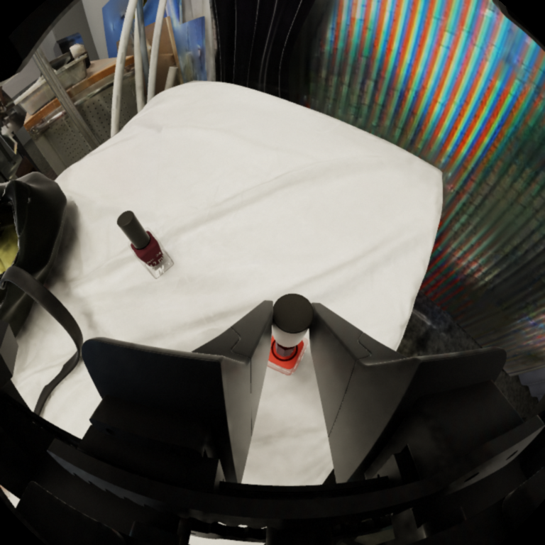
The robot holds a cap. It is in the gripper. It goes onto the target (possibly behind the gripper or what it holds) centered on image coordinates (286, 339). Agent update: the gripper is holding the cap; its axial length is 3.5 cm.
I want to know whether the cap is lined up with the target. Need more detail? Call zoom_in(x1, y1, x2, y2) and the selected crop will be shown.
zoom_in(230, 260, 330, 360)
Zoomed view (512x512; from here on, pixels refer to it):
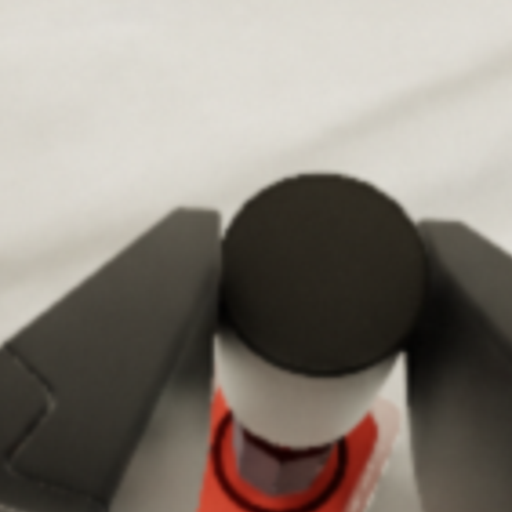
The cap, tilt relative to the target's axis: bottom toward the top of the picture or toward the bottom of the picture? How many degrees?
up, 0.5°
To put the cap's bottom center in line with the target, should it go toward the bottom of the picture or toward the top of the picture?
down
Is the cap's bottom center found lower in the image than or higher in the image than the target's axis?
higher
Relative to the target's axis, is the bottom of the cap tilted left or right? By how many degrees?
right, 0.3°
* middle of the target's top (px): [292, 407]
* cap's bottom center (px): [299, 368]
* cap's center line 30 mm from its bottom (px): [319, 287]
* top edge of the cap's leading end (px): [298, 291]
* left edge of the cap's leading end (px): [218, 369]
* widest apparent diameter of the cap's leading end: 162 px
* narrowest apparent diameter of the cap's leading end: 155 px
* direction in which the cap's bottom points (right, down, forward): [0.01, 0.45, 0.89]
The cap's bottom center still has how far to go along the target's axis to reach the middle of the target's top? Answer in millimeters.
Can't tell exactly when looking along the axis: probably 0 to 14 mm. A side view would help.
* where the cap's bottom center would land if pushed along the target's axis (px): [295, 386]
